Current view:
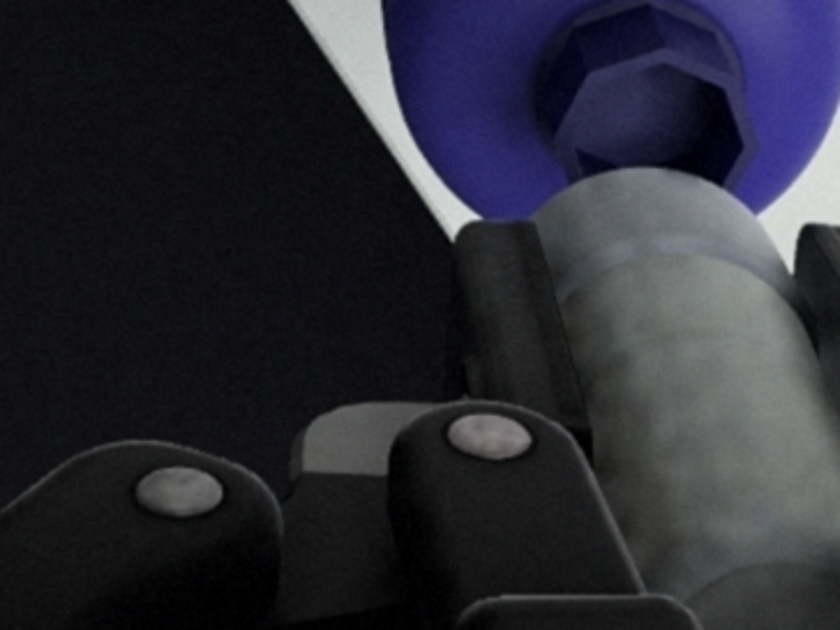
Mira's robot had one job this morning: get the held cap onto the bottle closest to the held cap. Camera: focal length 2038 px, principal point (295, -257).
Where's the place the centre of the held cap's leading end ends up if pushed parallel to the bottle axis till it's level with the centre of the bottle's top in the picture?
(598, 173)
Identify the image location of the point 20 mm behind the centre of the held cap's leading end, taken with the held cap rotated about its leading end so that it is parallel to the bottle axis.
(682, 445)
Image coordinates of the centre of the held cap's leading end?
(639, 305)
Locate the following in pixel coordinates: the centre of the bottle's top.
(656, 142)
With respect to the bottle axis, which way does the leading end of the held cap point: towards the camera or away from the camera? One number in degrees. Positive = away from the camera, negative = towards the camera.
+5.6
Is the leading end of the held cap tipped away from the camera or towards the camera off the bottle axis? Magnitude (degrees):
5.6° away
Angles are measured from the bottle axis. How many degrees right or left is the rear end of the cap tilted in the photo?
1.7° right.
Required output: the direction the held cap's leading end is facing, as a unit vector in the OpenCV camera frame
[0.00, -0.16, 0.99]
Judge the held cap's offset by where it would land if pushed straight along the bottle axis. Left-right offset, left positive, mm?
6.2 mm
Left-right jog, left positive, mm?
-6.2 mm
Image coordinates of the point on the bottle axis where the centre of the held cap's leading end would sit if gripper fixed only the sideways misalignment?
(704, 270)
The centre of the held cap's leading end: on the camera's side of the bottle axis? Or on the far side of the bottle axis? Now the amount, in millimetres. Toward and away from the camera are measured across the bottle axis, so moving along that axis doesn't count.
1.3 mm to the far side
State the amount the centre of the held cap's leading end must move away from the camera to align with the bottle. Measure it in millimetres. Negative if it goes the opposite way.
-1.3
